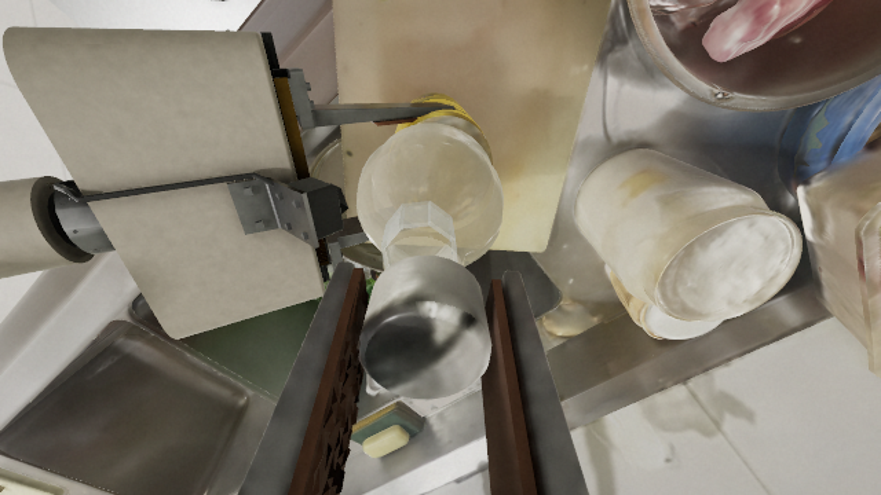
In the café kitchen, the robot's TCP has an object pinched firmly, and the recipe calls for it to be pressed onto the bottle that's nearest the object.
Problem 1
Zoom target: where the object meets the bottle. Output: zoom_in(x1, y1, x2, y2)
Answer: zoom_in(310, 200, 510, 400)
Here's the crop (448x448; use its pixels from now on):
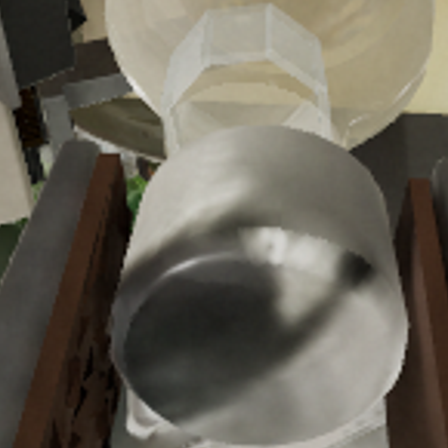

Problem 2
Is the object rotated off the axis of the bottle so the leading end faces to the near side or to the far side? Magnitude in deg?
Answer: Far side, 1 deg

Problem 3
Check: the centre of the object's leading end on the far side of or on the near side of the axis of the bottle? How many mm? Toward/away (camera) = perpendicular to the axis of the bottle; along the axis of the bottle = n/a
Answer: Far side, 3.4 mm

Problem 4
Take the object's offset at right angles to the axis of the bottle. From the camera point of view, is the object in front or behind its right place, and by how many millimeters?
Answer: Behind, 3.4 mm

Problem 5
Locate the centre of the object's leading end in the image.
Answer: (263,230)

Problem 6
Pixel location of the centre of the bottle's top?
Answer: (246,127)

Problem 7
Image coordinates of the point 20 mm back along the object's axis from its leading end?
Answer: (258,361)

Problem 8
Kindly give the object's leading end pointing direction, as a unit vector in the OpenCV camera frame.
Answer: [-0.01, -0.50, 0.87]

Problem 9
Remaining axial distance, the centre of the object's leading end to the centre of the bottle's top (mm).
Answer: 18.0 mm

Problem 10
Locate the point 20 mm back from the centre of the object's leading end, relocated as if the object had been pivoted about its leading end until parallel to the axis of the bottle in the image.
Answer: (262,363)

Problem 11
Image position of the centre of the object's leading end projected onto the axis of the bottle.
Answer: (243,207)

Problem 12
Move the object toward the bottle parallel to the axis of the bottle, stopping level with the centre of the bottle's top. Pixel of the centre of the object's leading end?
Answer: (264,148)
